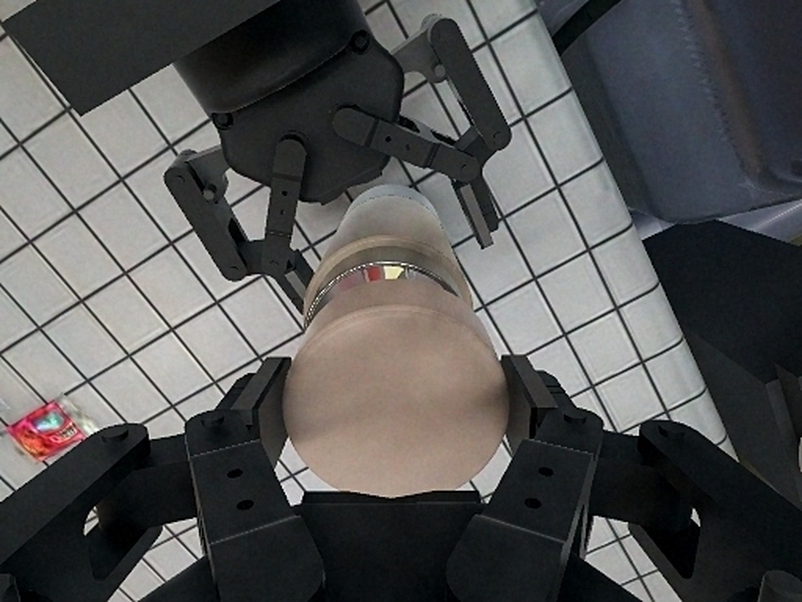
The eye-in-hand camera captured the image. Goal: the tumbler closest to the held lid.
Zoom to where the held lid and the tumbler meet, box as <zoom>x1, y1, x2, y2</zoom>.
<zoom>200, 180, 550, 530</zoom>
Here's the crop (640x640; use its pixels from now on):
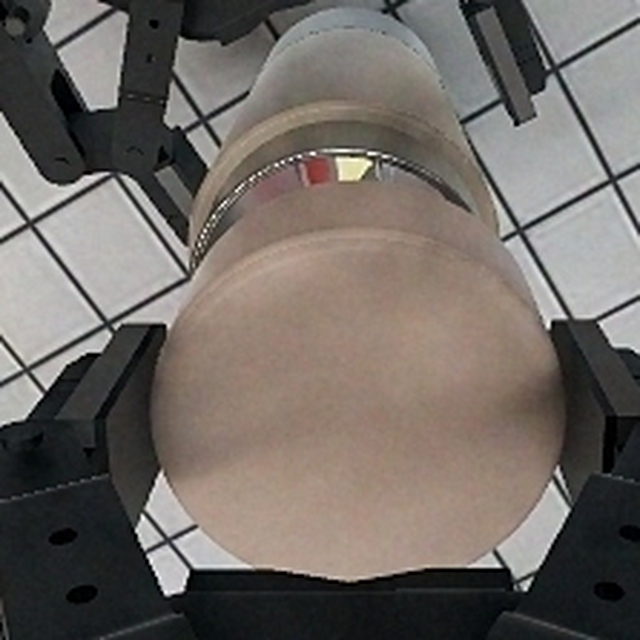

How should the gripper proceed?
Move the held lid 3.1 mm to the left and 6.8 mm toward the viewer. Then push it straight on.

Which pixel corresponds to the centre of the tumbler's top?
(342, 296)

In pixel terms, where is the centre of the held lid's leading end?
(359, 350)

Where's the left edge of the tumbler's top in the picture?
(186, 294)

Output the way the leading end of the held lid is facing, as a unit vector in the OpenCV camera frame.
[0.00, -0.34, 0.94]

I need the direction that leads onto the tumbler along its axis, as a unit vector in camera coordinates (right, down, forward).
[-0.01, -0.34, 0.94]

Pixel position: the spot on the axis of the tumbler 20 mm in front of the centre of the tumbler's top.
(341, 348)

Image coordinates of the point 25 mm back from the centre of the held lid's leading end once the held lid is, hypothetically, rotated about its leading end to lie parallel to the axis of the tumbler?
(359, 428)

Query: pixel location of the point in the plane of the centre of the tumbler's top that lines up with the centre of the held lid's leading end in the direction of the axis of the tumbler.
(359, 330)

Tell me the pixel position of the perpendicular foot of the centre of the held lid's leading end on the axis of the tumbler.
(342, 315)
